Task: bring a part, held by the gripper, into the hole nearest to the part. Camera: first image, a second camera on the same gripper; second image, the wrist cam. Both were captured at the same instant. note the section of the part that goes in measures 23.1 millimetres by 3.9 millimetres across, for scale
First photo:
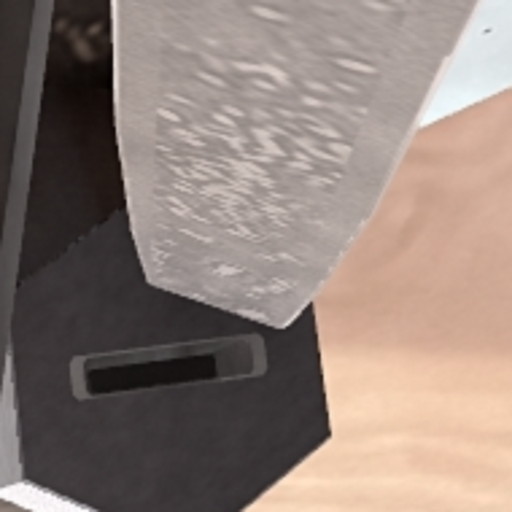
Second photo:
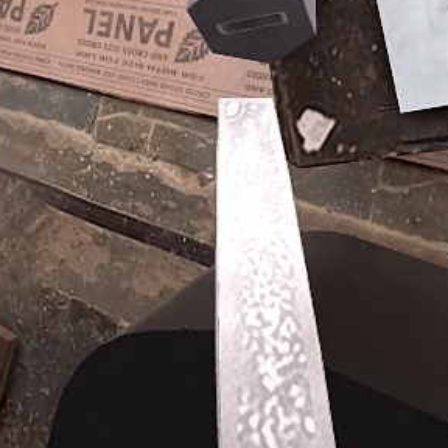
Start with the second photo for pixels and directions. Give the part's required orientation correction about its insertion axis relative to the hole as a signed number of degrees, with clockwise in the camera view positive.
-27°
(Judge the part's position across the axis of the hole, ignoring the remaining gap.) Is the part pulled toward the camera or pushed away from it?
pushed
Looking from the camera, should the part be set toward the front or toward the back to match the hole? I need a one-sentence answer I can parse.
It should be set toward the front.
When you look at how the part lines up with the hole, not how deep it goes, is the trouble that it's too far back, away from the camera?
Yes
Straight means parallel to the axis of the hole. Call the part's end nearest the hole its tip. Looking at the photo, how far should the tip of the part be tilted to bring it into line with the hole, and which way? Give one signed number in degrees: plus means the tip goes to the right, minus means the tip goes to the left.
10°
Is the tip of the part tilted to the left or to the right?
The tip is tilted to the left.
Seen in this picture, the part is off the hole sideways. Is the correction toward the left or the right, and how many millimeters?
Toward the left, 0.9 mm
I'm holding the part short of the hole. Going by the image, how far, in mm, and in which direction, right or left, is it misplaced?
0.9 mm, right
